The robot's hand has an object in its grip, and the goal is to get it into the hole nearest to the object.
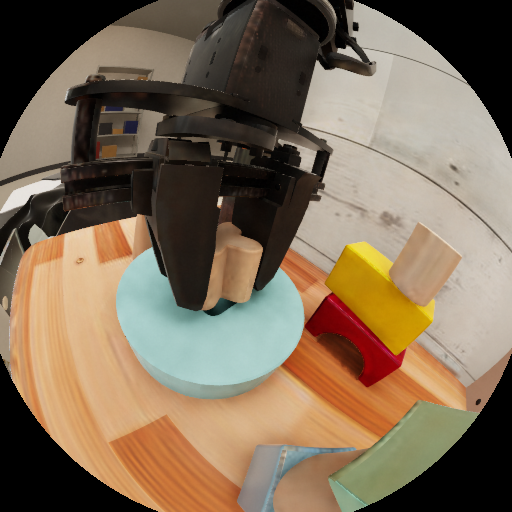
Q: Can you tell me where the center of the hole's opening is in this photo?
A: (213, 286)

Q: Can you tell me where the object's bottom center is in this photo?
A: (214, 285)

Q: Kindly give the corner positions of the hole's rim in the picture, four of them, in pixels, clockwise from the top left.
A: (174, 280), (215, 262), (252, 292), (212, 319)

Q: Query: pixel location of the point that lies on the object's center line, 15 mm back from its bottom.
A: (218, 257)

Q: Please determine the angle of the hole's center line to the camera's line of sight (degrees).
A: 45

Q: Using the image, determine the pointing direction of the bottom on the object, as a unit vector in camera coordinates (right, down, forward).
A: [-0.21, 0.85, 0.49]

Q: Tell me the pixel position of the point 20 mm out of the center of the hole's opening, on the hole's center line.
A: (220, 252)

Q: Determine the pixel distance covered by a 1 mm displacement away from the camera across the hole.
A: 1.5

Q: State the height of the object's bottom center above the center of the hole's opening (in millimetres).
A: 3.6

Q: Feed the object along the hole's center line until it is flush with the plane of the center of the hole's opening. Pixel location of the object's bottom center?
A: (213, 291)

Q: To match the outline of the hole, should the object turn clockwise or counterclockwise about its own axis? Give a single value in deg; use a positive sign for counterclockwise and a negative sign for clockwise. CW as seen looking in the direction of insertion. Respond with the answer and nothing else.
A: 23

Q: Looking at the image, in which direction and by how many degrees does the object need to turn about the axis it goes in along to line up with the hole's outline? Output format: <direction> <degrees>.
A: counterclockwise 23

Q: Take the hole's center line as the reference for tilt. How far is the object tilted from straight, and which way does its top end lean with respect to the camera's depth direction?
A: 4 degrees, top end away from the camera

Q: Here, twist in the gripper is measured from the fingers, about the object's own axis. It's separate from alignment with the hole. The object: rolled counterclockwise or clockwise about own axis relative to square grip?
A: clockwise

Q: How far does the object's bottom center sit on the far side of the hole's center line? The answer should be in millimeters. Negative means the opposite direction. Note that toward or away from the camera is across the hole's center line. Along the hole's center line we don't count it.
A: -2.8

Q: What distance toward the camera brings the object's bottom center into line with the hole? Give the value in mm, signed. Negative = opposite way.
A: -2.8

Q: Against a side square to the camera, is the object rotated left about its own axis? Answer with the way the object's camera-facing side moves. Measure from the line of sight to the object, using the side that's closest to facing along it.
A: no

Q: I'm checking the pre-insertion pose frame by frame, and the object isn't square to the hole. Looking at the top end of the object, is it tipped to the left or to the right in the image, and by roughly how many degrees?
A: To the left, about 3°
